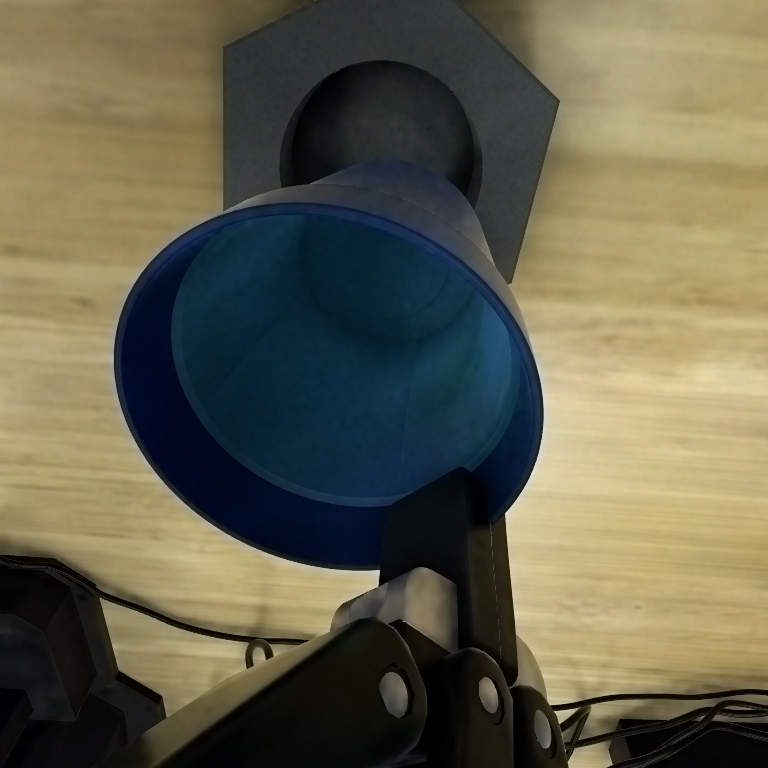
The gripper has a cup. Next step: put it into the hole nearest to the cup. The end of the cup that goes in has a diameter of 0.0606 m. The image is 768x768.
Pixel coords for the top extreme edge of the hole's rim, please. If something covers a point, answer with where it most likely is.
[380, 59]
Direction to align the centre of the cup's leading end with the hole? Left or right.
Left
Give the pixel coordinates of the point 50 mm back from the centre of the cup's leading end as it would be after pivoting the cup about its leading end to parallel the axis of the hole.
[385, 331]
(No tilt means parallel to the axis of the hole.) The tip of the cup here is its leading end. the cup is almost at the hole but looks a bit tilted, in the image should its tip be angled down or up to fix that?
its tip should be angled down.
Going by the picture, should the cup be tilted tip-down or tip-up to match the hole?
tip-down
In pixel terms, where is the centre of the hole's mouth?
[380, 176]
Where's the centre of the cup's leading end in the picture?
[389, 258]
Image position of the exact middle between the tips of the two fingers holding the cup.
[446, 500]
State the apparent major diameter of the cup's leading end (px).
190 px
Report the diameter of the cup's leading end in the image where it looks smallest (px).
180 px
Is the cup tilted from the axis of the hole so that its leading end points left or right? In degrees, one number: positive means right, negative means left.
8
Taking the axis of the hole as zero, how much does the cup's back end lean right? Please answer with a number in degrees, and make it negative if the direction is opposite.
-8
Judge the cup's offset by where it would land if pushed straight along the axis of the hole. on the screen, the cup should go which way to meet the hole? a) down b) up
b
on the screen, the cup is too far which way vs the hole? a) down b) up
a
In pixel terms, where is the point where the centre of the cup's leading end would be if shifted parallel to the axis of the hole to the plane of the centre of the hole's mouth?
[390, 236]
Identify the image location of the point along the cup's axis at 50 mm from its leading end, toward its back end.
[355, 336]
